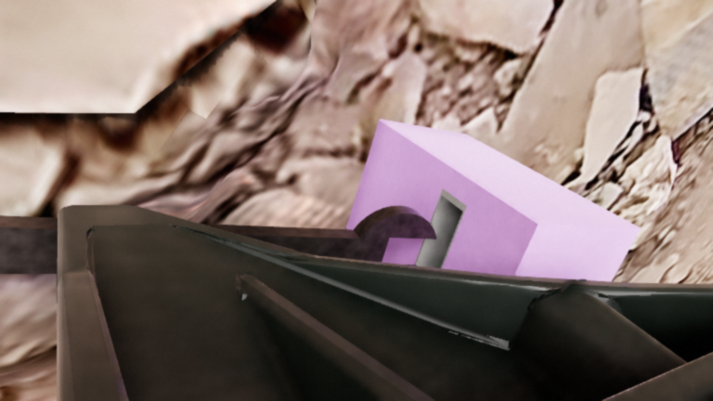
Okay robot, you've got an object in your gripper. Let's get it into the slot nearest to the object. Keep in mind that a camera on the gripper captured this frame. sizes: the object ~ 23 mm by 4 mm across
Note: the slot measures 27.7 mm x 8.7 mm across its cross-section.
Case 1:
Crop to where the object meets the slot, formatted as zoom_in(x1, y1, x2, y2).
zoom_in(230, 120, 500, 390)
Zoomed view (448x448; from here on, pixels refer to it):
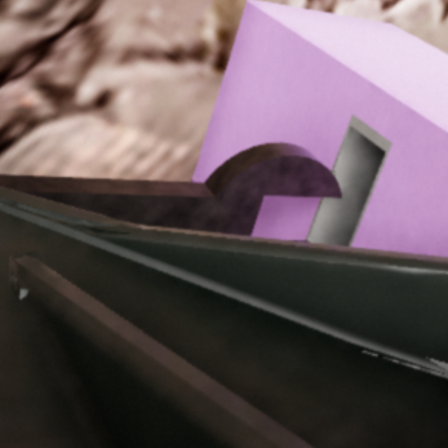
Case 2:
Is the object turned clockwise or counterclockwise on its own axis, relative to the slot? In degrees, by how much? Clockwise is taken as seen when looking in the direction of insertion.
0°
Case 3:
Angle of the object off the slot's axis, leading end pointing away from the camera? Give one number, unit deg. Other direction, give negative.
-4
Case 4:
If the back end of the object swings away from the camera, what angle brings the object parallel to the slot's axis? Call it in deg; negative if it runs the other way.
-4
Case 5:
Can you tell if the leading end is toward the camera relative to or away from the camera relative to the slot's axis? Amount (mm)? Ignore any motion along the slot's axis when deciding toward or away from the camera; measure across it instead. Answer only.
0 mm
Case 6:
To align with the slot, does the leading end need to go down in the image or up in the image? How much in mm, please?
0 mm
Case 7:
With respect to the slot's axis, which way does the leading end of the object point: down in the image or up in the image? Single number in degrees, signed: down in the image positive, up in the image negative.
1
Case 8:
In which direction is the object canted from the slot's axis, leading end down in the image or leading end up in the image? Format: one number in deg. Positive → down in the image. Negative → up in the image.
1
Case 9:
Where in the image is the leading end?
(324, 219)
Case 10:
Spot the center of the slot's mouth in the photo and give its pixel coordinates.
(336, 219)
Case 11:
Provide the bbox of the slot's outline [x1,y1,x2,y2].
[293, 125, 385, 310]
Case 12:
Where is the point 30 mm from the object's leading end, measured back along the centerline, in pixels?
(140, 216)
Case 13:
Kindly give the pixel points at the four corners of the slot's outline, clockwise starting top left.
(350, 125), (385, 152), (323, 310), (293, 277)
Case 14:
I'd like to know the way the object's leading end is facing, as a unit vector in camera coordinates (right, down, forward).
[0.89, 0.06, 0.45]
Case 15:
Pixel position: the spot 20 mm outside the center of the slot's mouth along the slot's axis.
(225, 219)
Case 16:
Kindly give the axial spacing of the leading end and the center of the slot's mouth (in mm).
2 mm
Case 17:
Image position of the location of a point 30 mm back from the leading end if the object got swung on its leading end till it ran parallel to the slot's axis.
(146, 219)
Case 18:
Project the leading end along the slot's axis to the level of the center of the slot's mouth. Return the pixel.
(336, 219)
